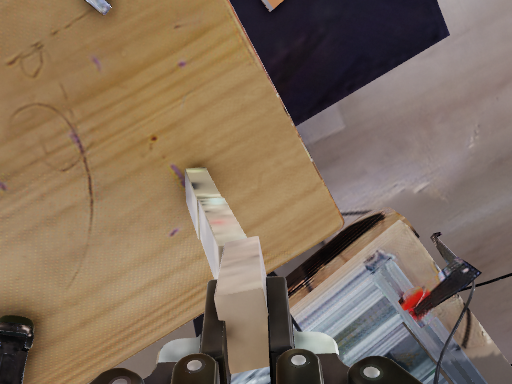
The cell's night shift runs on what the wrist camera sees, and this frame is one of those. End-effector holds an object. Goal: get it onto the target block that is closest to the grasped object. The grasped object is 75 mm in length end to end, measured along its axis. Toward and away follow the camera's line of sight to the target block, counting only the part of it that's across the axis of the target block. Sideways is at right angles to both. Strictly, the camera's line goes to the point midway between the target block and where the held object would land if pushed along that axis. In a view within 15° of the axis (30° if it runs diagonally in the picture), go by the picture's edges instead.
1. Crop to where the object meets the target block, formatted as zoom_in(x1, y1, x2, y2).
zoom_in(150, 104, 430, 384)
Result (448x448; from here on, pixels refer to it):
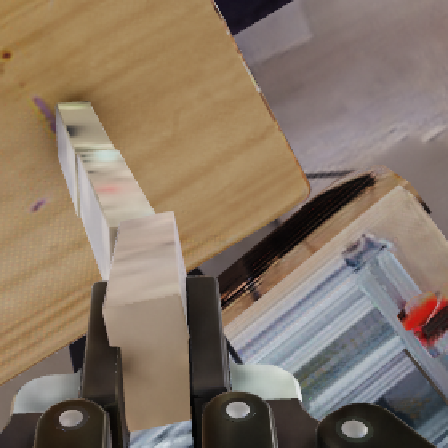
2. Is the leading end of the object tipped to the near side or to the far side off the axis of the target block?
Far side
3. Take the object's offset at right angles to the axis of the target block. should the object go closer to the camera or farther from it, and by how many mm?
farther from the camera, 4.2 mm
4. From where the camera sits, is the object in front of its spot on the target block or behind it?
in front
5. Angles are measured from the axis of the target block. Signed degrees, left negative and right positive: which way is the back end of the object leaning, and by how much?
-6.4°
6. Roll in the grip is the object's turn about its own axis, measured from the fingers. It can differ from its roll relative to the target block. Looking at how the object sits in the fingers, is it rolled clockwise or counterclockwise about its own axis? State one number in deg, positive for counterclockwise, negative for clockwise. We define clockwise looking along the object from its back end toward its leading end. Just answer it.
8.5
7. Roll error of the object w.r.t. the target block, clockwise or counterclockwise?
Counterclockwise
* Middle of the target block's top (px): (136, 265)
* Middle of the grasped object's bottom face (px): (155, 259)
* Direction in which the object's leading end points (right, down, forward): [-0.02, -0.12, 0.99]
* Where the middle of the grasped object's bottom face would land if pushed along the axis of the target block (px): (148, 244)
